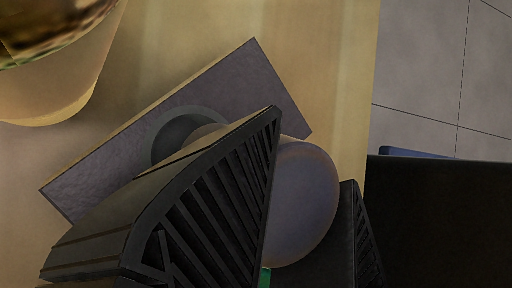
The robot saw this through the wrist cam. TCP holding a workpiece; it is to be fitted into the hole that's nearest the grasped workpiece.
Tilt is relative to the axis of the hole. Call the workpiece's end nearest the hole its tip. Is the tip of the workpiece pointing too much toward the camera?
Yes
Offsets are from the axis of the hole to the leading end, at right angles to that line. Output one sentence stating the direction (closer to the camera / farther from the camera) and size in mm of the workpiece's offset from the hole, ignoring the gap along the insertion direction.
The workpiece is 3 mm farther from the camera.
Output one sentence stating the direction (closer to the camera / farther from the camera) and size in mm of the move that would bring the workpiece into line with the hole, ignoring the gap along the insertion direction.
Move it 3 mm closer to the camera.
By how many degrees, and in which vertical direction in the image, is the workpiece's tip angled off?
11.7° up
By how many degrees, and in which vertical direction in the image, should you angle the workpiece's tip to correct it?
11.7° down
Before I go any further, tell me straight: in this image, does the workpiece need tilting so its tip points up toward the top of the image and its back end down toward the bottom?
No
